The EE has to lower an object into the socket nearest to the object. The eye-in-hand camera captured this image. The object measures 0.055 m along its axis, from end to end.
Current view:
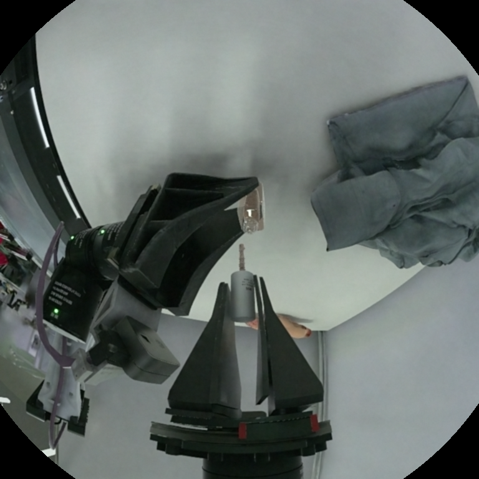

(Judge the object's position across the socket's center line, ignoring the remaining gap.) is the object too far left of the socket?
yes
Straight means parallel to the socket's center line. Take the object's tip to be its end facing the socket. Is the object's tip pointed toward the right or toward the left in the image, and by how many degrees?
Toward the left, 5°
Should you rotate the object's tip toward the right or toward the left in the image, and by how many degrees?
Toward the right, 5°
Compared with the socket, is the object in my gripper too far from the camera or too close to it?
It's too close to the camera.
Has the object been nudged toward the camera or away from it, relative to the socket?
Toward it
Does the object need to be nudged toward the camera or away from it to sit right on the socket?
Away from it
